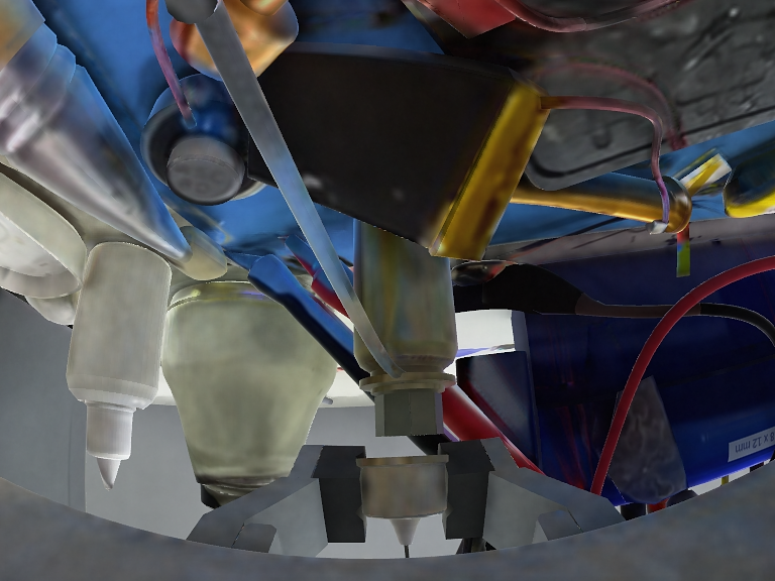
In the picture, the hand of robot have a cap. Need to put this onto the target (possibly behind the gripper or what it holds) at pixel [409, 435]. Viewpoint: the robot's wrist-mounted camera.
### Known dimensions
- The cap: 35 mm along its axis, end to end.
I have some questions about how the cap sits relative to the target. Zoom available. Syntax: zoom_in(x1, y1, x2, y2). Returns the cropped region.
zoom_in(310, 411, 480, 581)
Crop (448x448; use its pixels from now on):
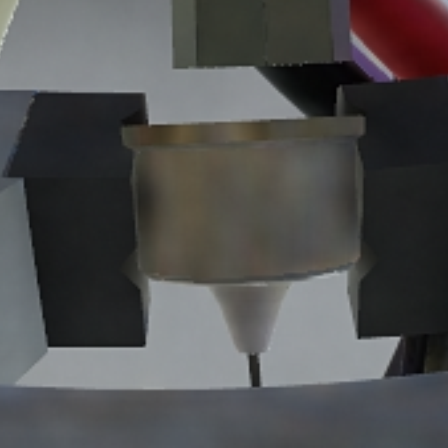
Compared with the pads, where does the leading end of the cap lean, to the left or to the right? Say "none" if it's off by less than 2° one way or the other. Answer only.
none
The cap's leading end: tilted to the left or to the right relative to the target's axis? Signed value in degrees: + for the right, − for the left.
0
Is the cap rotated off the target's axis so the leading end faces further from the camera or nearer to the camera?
Further
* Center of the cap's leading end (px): [242, 123]
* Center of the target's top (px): [263, 65]
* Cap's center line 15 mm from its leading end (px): [250, 302]
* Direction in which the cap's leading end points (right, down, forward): [-0.04, -0.90, 0.44]
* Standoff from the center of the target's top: 0.005 m
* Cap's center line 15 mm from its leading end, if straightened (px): [249, 299]
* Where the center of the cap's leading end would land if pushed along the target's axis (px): [240, 66]
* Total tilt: 4°
